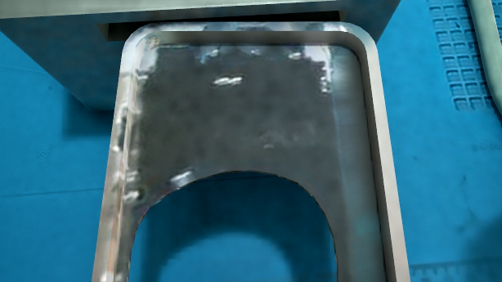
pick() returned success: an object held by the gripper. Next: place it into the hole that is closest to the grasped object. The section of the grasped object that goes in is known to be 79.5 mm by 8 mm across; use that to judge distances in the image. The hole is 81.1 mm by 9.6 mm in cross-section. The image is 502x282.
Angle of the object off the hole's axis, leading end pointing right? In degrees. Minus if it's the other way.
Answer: 3
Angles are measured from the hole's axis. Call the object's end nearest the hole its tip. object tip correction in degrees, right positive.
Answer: -3
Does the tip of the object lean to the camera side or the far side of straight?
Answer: It leans to the far side, by 2°.
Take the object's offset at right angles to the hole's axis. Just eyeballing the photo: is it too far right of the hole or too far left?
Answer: It's too far right.
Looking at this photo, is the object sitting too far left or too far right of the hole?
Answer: It's sitting too far right.
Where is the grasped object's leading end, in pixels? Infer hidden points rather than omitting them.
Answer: [250, 29]
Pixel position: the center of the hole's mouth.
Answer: [224, 26]
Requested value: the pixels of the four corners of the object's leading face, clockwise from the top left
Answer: [144, 21], [355, 21], [349, 37], [151, 37]
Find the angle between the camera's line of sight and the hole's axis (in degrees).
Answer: 54 deg
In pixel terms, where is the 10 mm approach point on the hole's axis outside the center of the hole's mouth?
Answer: [225, 52]
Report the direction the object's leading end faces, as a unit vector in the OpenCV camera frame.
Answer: [-0.01, -0.94, 0.33]
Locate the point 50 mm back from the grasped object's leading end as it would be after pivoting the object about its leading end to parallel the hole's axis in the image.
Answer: [261, 176]
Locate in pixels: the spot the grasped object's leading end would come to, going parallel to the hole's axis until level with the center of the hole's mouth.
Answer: [250, 24]
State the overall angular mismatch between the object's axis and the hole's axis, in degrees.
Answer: 4 deg
